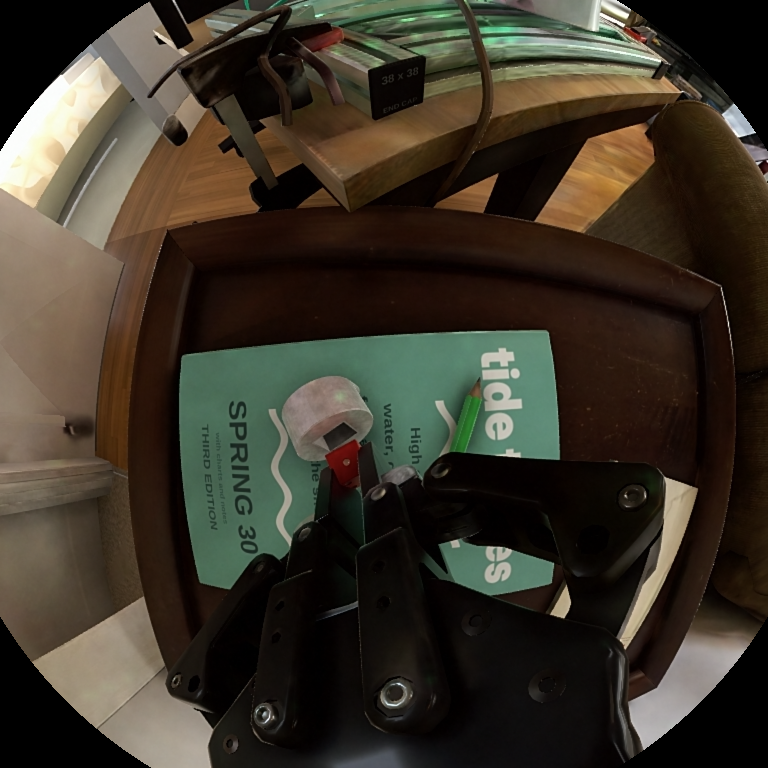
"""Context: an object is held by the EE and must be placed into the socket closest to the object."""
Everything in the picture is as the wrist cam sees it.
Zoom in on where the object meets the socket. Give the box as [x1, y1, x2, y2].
[290, 410, 390, 510]
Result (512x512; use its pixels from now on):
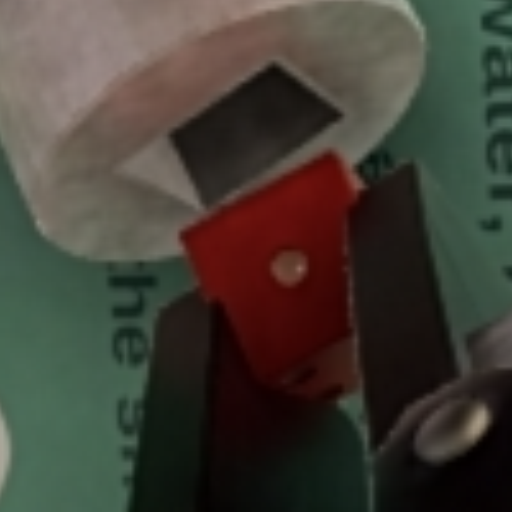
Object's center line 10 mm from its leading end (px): [329, 315]
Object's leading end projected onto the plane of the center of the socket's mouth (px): [246, 148]
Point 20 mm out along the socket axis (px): [344, 335]

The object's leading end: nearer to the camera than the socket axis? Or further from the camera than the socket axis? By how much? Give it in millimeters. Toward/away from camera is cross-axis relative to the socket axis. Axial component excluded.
2.1 mm further

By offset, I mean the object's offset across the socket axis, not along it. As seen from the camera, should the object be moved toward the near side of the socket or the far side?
near
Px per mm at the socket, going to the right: 11.6
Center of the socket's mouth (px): [237, 140]

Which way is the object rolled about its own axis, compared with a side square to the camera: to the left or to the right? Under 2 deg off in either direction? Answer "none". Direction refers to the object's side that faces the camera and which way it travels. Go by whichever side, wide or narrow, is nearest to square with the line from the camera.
Left

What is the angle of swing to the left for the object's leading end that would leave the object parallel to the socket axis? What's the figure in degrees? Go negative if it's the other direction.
3

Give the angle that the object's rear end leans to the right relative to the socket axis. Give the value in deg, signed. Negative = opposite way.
-3
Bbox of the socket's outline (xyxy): [120, 60, 346, 212]
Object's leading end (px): [282, 215]

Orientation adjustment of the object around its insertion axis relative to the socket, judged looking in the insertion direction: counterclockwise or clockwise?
counterclockwise

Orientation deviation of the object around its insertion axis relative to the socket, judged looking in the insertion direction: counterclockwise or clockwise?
clockwise
